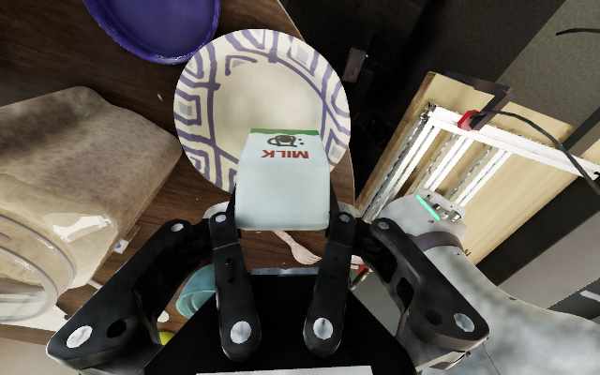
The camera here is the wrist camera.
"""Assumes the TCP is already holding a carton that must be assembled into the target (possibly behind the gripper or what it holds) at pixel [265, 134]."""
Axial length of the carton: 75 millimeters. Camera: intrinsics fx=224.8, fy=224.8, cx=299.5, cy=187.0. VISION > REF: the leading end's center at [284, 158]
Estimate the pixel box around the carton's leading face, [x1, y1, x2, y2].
[250, 127, 318, 184]
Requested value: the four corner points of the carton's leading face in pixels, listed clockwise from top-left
[250, 127], [318, 129], [312, 184], [254, 183]
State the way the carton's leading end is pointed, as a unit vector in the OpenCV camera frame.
[-0.05, -0.58, 0.81]
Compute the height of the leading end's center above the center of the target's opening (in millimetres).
27.2 mm
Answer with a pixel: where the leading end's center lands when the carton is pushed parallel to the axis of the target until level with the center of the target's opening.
[284, 144]
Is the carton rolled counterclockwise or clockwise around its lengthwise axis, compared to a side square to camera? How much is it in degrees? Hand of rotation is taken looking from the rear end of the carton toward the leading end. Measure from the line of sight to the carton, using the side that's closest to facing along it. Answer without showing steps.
Clockwise, 1°
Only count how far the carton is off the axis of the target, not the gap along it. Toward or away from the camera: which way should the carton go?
Toward the camera
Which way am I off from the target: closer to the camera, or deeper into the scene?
Deeper into the scene.
